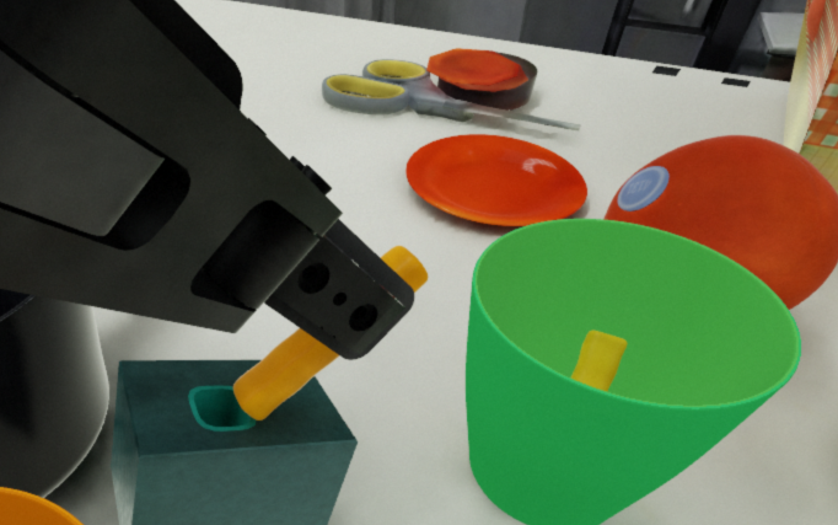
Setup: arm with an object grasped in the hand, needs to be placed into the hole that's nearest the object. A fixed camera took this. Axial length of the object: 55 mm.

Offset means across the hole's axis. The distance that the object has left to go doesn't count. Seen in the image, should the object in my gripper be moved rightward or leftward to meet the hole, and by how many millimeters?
Leftward, 5 mm
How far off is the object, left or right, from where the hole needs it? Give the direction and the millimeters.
5 mm right
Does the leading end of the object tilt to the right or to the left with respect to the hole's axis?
Left
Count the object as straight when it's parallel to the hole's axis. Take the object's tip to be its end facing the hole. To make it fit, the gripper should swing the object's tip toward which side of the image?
Right
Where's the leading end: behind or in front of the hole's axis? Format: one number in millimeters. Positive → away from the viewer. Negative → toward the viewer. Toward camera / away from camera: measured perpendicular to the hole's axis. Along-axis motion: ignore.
0
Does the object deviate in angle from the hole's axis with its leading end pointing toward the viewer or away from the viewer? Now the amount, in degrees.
Toward, 17°
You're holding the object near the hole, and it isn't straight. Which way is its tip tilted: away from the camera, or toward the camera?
toward
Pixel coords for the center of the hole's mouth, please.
(222, 407)
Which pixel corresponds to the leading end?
(244, 404)
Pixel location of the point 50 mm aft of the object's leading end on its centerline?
(399, 274)
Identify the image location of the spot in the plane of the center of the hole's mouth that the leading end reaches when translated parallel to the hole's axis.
(242, 412)
